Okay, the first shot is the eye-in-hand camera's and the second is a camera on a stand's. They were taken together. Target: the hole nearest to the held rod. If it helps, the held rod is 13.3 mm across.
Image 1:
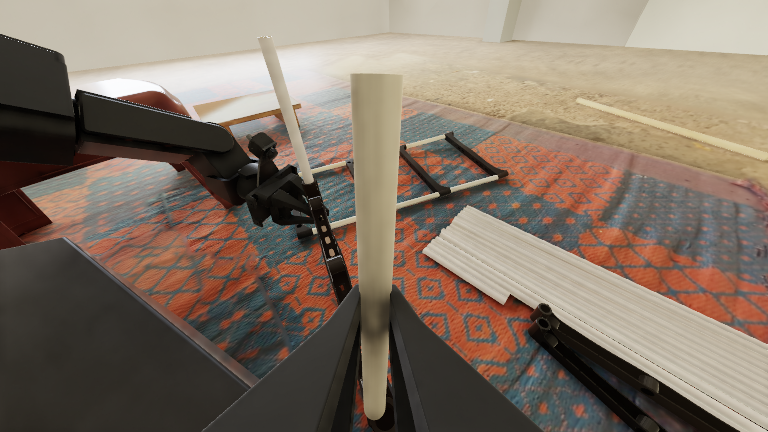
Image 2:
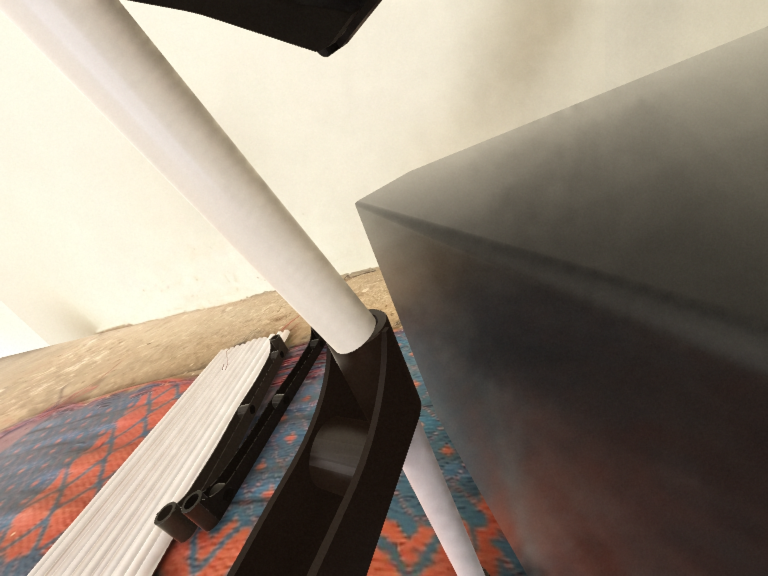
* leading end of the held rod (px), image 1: [374, 406]
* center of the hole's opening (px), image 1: [385, 416]
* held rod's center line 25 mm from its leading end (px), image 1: [374, 385]
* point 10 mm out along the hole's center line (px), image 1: [384, 413]
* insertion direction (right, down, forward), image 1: [0.05, 0.74, 0.67]
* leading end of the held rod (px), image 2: [354, 333]
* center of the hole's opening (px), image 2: [356, 327]
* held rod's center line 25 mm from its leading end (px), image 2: [290, 261]
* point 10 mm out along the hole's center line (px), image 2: [343, 299]
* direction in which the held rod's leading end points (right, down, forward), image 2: [0.52, 0.72, 0.46]
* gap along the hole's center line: 2.9 mm
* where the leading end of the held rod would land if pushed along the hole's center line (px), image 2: [358, 341]
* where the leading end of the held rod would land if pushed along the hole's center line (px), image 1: [374, 407]
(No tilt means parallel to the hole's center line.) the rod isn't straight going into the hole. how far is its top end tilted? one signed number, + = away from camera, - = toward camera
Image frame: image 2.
-2°
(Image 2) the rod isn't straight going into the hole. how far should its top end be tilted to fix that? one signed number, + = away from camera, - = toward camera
+2°
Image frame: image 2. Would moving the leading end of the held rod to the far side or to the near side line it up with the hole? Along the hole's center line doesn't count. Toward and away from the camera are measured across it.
far side
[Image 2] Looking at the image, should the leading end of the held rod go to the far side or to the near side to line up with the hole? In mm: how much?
7.4 mm to the far side
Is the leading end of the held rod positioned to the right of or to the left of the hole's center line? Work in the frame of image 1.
left
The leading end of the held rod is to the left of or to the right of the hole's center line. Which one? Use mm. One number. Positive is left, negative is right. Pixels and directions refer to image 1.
6.3
